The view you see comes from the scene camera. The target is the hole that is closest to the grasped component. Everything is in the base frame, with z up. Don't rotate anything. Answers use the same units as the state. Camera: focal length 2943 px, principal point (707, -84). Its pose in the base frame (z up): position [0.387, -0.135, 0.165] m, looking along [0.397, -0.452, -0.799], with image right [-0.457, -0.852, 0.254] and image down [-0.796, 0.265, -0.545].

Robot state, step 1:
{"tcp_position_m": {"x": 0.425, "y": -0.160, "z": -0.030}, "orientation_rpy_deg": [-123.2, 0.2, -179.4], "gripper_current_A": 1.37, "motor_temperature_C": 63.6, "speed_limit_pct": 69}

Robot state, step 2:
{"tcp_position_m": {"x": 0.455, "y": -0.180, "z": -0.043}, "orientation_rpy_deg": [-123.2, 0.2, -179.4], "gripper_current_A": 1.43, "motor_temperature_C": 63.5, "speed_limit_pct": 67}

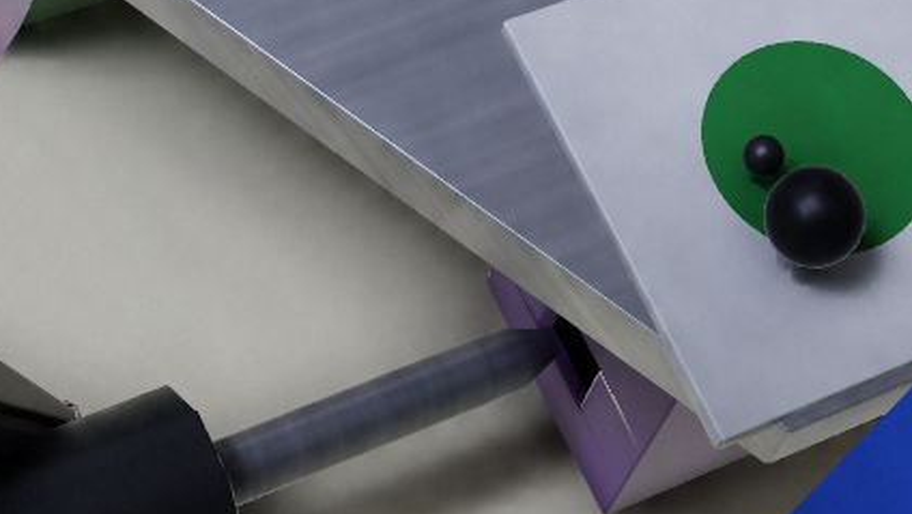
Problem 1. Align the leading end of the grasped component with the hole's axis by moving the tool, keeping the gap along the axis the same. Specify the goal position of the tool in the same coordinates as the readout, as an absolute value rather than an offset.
{"x": 0.455, "y": -0.180, "z": -0.045}

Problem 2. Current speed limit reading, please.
67%
